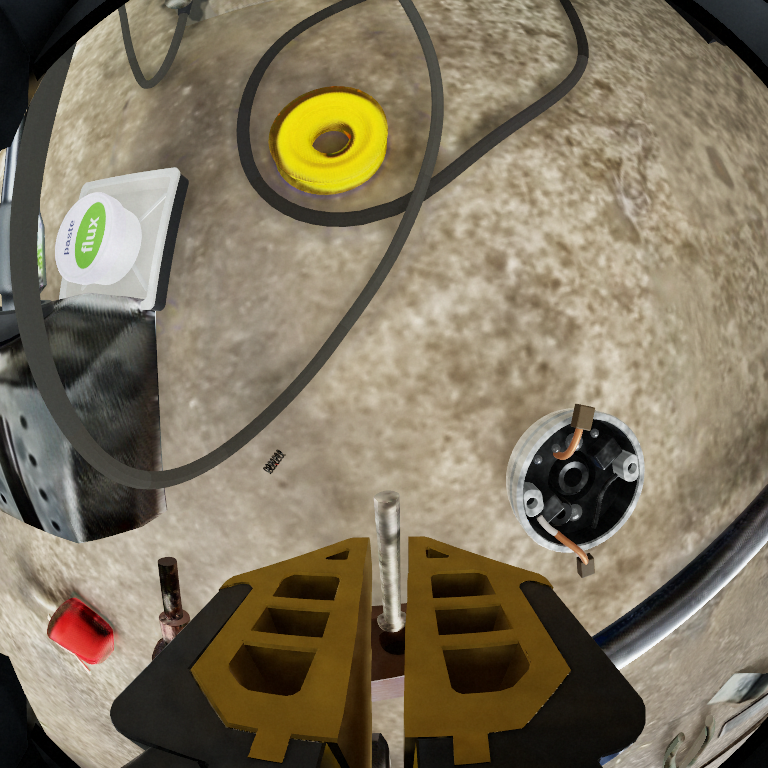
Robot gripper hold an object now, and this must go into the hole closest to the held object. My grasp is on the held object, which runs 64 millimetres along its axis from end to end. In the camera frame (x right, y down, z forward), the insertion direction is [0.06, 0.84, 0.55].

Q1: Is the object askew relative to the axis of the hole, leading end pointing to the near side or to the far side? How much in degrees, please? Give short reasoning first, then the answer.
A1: If it were straight, the object would be seen about 22° from end-on
It's seen about 23° from end-on
Its tail end leans 23 - 22 = 1° to the far side, so its leading end points to the near side
So: Near side, 1°
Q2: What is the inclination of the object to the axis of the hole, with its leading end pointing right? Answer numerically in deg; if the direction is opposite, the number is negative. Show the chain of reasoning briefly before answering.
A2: Leading end at (392, 623)
50 mm back along its center line: (388, 537)
If it were straight, that would be at (384, 542)
The difference has a component of 4.9 px right
At about 4.41 px/mm, that's 4.9 / 4.41 = 1.1 mm
Its tail end leans asin(1.1 / 50) = 1° that way, so its leading end points left
So: -1
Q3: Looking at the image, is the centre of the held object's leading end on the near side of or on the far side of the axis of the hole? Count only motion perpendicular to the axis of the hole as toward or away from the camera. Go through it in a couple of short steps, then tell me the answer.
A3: Leading end at (392, 623), hole at (399, 640)
Gap along the axis ≈ 3.3 mm
Pushed straight in, it lands at (393, 626)
Its miss has a component of 14.6 px to the far side
Scale that way ≈ 2.68 px/mm
Offset = 14.6 / 2.68 = 5.4 mm
So: Far side
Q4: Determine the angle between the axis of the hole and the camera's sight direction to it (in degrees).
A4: 19°
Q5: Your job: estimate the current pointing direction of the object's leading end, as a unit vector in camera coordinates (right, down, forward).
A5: [0.04, 0.85, 0.52]
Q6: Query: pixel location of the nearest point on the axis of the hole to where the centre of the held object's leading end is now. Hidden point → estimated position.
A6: (398, 637)
